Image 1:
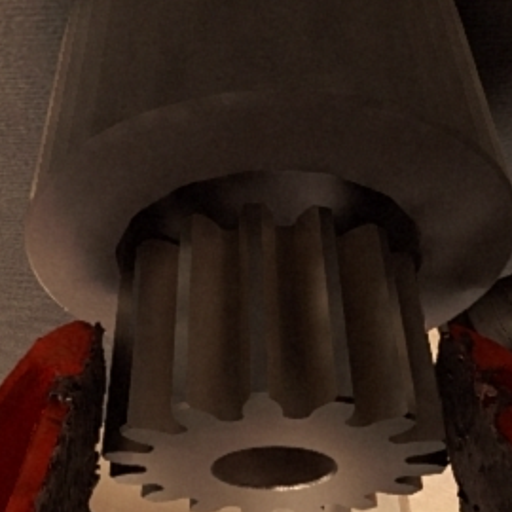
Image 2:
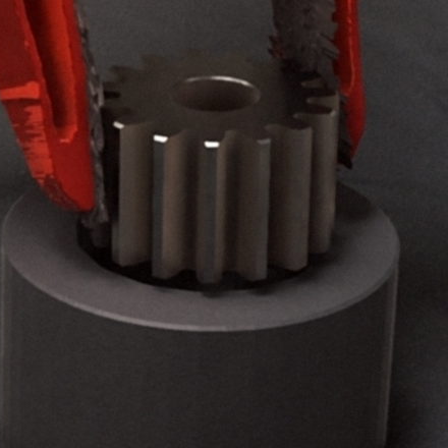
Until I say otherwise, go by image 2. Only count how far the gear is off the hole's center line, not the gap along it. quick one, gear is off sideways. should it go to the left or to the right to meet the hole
to the left
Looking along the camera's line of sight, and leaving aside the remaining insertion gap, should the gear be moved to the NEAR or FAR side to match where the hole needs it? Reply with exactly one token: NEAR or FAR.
FAR
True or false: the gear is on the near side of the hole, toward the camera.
True
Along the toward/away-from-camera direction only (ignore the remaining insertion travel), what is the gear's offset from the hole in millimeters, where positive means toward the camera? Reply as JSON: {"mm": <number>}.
{"mm": 3.0}
